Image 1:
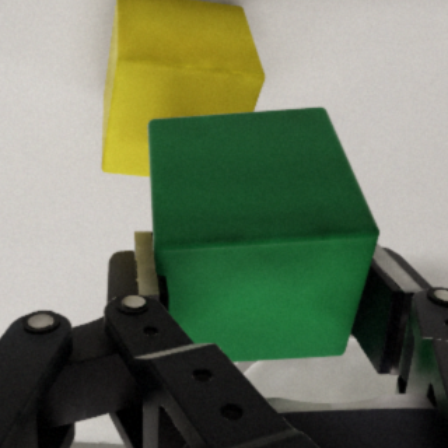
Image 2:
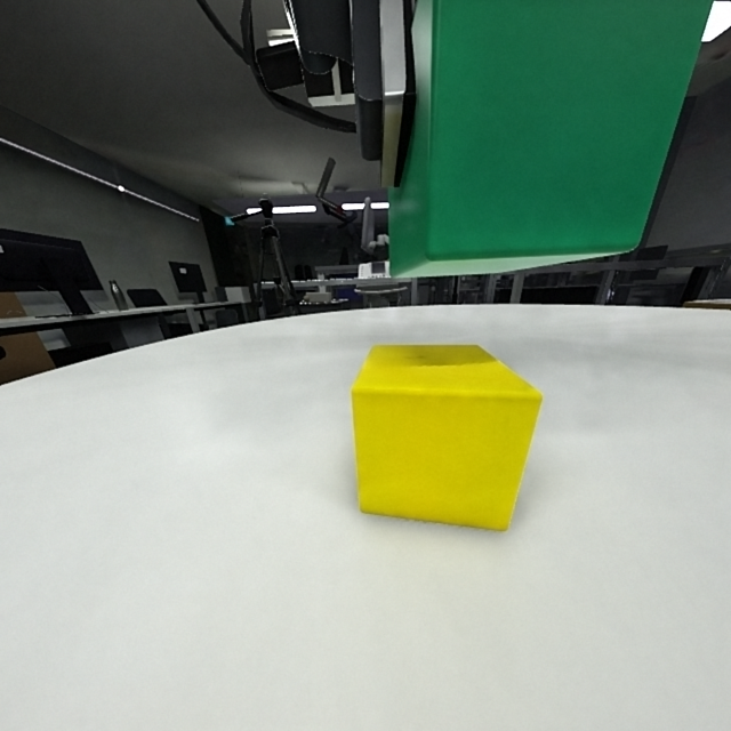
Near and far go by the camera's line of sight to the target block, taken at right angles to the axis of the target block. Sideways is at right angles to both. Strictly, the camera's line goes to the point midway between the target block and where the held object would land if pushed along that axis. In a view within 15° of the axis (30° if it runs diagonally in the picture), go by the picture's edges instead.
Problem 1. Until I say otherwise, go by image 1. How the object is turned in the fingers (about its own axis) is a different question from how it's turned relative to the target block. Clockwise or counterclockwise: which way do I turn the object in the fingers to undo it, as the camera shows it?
clockwise
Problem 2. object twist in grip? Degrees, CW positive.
-5°
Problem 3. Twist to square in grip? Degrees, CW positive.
+5°
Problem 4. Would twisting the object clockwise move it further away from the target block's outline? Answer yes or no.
No
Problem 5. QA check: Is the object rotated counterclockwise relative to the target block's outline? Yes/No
Yes
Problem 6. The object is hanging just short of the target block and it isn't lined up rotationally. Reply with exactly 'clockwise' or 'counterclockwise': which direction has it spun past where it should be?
counterclockwise
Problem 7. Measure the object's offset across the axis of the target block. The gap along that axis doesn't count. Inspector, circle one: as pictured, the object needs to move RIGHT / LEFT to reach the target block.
Left
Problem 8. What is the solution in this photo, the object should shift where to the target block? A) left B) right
A
